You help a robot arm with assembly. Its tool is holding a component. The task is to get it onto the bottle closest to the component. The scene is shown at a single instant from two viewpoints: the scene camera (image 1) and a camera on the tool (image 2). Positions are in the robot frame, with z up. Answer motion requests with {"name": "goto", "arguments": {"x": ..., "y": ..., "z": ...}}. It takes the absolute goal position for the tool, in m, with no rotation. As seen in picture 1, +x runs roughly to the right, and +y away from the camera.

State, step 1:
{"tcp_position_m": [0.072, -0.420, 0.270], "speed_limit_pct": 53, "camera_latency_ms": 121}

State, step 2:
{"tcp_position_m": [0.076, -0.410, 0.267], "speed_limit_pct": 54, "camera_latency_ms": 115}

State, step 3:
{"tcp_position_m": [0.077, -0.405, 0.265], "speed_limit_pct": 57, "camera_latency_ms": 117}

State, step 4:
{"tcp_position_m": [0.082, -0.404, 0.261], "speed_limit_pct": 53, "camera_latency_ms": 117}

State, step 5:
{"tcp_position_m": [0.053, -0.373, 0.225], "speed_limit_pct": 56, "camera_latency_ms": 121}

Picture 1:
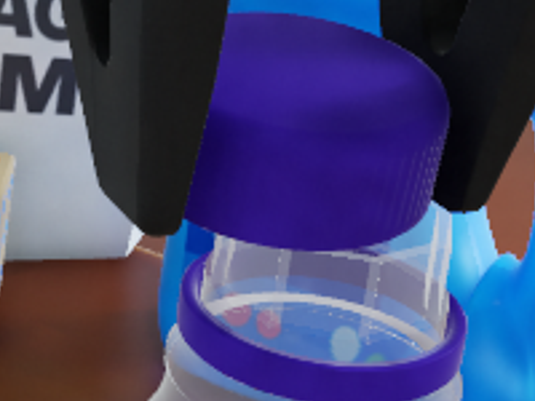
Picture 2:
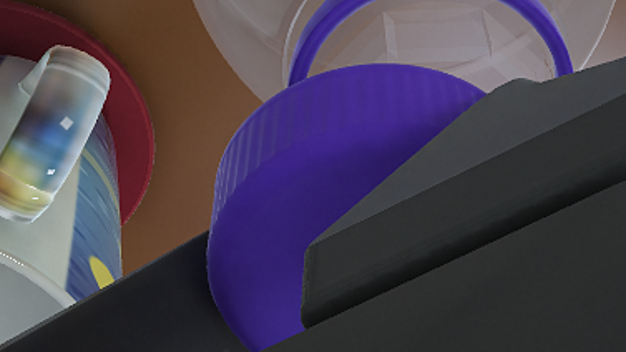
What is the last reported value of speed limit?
56%
